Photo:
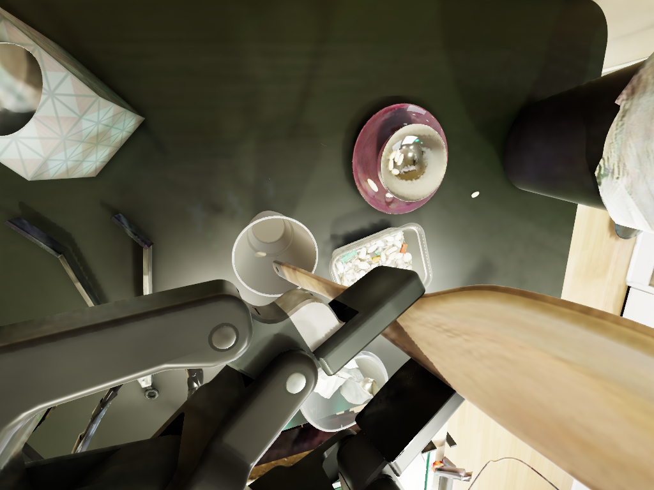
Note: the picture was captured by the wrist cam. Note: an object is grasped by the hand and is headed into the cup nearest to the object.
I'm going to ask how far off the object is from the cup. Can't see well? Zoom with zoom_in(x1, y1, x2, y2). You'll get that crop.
zoom_in(180, 190, 350, 360)
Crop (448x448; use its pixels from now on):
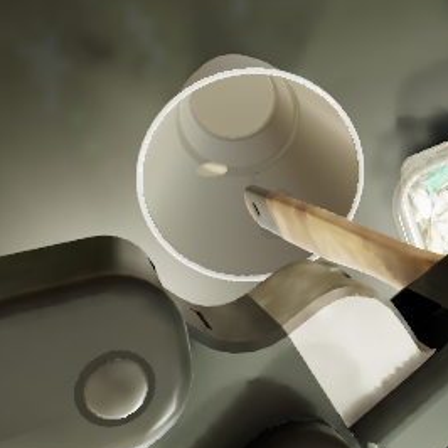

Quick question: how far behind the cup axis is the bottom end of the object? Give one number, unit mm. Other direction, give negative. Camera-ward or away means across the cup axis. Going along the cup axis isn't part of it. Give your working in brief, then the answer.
Leading end at [254, 205], cup at [254, 179]
Gap along the axis ≈ 19.8 mm
Pushed straight in, it lands at [250, 190]
Its miss has a component of 9.3 px away from the viewer
Scale that way ≈ 2.17 px/mm
Offset = 9.3 / 2.17 = 4.3 mm
Answer: 4.3

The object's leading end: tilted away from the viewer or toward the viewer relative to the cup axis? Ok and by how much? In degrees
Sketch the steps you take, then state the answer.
Leading end at [254, 205]
50 mm back along its center line: [286, 221]
If it were straight, that would be at [267, 256]
The difference has a component of 26.4 px toward the viewer
At about 2.66 px/mm, that's 26.4 / 2.66 = 9.9 mm
Its rear end leans asin(9.9 / 50) = 11° that way, so its leading end points away from the viewer
Answer: 11 degrees away

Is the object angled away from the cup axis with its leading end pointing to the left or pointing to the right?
left

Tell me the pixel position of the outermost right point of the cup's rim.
[358, 152]

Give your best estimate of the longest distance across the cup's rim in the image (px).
219

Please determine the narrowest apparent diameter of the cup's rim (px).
202

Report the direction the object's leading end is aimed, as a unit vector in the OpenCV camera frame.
[-0.39, -0.03, 0.92]

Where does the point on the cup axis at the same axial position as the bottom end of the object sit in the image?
[259, 194]
